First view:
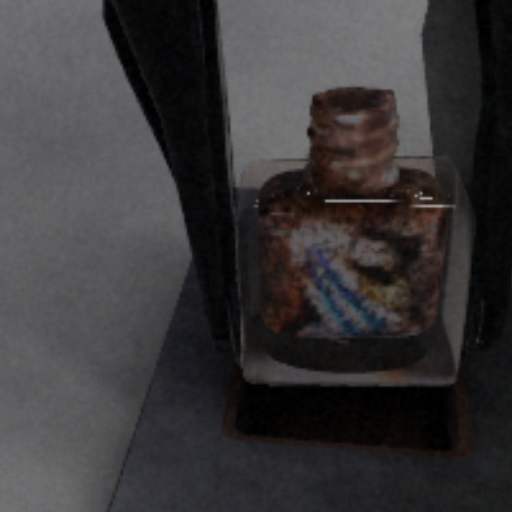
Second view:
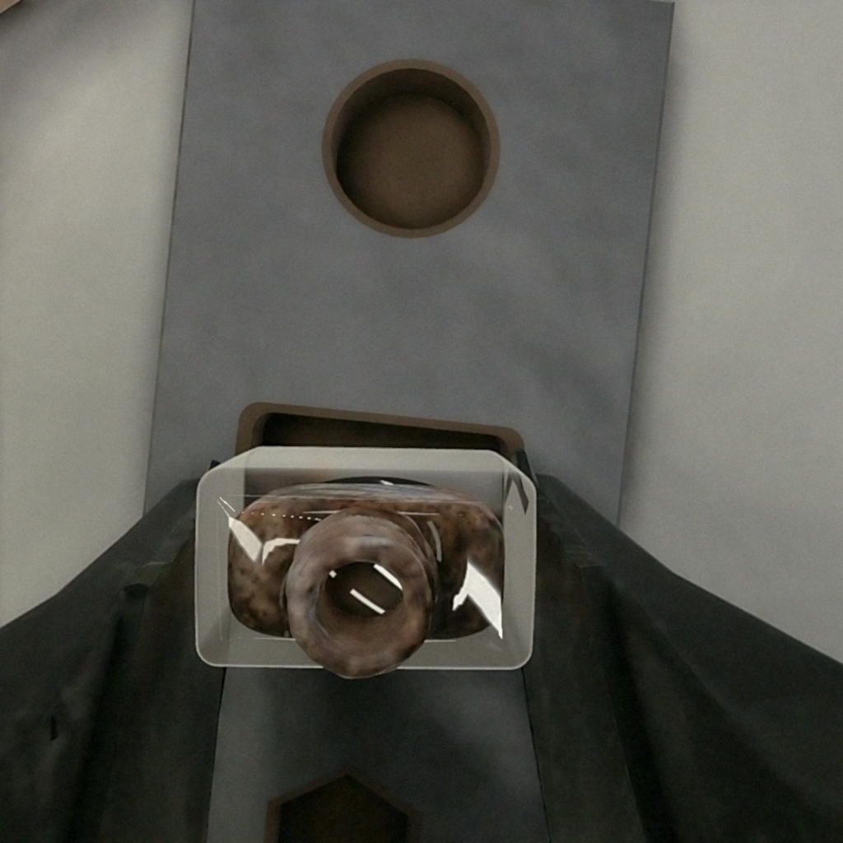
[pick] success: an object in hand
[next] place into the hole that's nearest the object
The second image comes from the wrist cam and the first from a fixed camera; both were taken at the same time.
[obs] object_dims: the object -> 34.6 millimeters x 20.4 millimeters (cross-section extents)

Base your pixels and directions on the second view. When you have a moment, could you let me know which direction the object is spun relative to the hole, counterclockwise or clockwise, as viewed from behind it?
Counterclockwise
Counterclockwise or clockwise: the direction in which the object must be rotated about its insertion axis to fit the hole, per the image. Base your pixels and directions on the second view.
clockwise
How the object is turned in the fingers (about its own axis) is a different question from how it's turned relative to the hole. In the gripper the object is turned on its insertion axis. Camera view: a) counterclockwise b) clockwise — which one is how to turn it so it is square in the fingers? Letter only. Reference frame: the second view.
a
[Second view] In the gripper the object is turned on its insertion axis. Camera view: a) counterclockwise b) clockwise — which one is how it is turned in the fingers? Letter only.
b
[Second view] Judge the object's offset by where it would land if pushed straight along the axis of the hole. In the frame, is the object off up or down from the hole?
down
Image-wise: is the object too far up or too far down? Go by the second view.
Too far down
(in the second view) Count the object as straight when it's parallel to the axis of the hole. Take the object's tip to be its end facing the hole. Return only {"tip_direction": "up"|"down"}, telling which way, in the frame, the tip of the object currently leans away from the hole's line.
{"tip_direction": "up"}
